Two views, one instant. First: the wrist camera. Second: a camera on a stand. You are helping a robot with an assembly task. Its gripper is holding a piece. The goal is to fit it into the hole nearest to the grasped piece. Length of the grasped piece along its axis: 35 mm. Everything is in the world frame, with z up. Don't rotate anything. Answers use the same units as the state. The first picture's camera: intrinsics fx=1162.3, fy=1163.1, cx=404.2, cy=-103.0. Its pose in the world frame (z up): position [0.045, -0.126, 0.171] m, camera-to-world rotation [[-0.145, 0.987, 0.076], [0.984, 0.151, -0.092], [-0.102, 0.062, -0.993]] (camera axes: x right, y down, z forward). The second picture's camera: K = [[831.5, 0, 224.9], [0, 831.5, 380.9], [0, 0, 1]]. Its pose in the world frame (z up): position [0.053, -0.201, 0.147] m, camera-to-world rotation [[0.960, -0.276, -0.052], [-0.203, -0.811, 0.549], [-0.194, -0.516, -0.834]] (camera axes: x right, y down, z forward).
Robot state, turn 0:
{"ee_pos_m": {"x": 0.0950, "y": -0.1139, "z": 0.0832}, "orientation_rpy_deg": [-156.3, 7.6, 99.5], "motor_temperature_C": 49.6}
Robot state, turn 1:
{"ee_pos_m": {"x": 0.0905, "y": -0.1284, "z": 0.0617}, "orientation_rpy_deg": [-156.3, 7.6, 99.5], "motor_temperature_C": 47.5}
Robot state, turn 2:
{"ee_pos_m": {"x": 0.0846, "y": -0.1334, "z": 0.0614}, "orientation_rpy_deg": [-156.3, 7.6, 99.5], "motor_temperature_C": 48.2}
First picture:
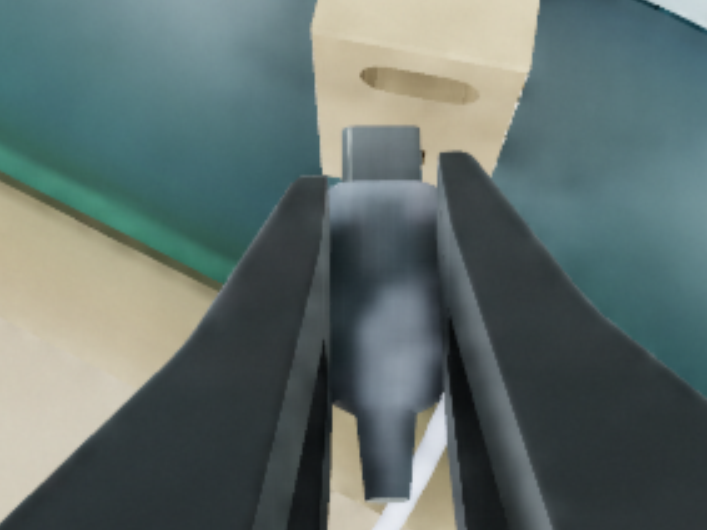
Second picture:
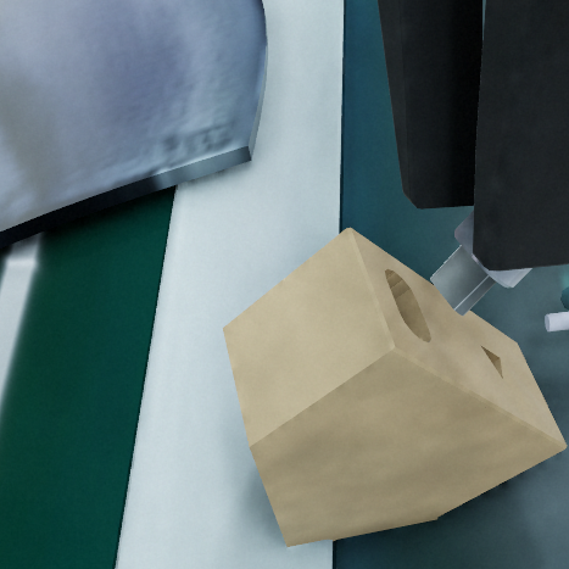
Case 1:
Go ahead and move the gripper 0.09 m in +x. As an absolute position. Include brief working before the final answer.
Now at {"x": 0.0846, "y": -0.1334, "z": 0.0614}
Move by {"x": 0.0900, "y": 0.0000, "z": 0.0000}
x: 0.0846 + 0.0900 = 0.1746
y: -0.1334 + 0.0000 = -0.1334
z: 0.0614 + 0.0000 = 0.0614
Answer: {"x": 0.1746, "y": -0.1334, "z": 0.0614}

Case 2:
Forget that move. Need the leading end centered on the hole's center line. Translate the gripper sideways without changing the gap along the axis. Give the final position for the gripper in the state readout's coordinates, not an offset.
{"x": 0.0849, "y": -0.1303, "z": 0.0609}
